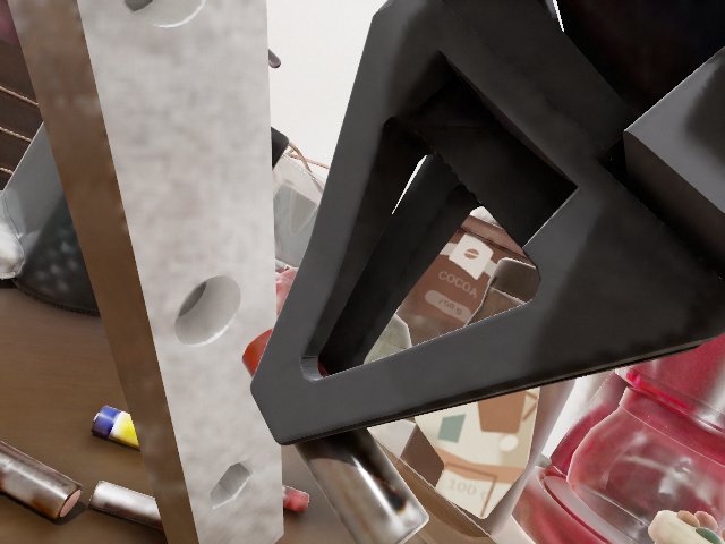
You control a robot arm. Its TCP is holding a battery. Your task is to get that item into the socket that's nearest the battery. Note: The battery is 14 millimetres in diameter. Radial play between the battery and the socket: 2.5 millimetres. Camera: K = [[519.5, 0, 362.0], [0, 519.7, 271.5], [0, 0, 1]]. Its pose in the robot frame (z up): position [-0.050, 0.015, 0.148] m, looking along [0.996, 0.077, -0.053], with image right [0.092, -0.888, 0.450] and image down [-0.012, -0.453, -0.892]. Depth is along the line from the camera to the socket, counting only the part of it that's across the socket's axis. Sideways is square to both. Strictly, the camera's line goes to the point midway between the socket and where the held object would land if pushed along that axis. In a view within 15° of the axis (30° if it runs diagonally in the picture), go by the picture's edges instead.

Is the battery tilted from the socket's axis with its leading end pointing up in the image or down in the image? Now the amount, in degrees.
18° up
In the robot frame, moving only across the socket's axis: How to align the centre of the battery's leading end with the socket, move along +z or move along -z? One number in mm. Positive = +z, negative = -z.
-2
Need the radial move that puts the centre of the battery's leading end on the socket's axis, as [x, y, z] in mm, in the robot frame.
[-1.8, 0.8, -1.6]
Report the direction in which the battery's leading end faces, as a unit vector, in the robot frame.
[0.40, 0.86, 0.33]
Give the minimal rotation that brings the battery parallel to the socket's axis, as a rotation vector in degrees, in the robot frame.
[-17, 8, 1]
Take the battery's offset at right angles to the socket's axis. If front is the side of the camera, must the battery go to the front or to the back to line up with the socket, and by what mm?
To the front, 1 mm.
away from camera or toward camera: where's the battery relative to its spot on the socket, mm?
away from camera, 1 mm
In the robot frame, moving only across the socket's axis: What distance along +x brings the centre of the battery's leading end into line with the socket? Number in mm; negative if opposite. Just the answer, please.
-2
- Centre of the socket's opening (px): (209, 311)
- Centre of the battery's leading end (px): (266, 341)
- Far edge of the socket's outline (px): (229, 325)
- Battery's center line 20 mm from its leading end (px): (313, 411)
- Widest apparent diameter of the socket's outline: 82 px
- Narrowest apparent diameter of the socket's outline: 52 px
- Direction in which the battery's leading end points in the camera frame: [-0.58, -0.68, 0.45]
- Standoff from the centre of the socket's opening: 17 mm
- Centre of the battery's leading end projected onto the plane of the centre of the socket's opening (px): (218, 307)
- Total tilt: 19°
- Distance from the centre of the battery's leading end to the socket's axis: 3 mm
